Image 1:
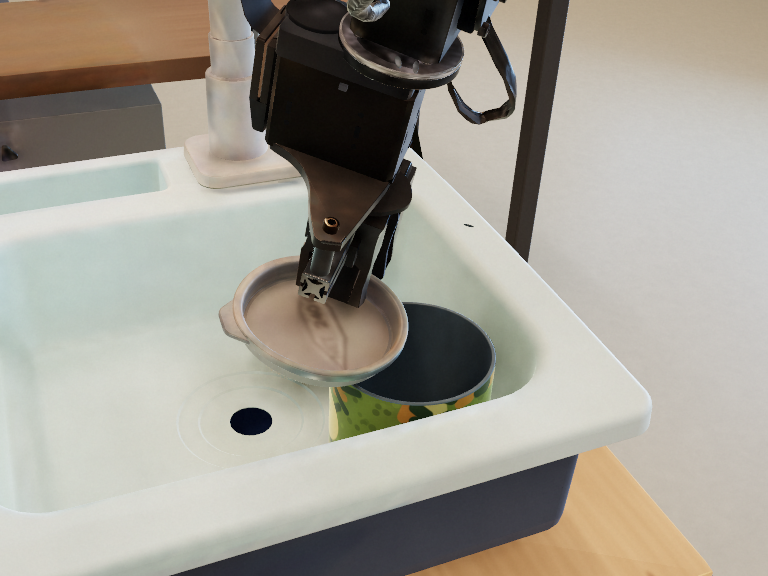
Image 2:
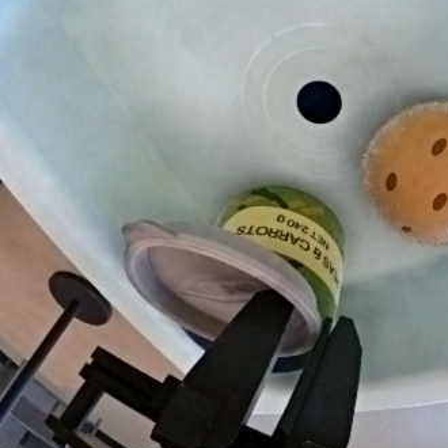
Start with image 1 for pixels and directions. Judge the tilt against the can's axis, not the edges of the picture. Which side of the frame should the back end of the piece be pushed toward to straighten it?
Left

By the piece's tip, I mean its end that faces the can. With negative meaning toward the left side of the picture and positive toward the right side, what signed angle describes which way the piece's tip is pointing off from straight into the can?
-10.9°

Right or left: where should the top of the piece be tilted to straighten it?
left

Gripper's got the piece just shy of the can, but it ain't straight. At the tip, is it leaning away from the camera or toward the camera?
Away

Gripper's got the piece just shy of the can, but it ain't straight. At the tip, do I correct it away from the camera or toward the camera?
Toward

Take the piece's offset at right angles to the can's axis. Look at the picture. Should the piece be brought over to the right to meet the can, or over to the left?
right

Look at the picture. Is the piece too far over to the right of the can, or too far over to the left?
left

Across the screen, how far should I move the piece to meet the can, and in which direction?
36.2 mm to the right
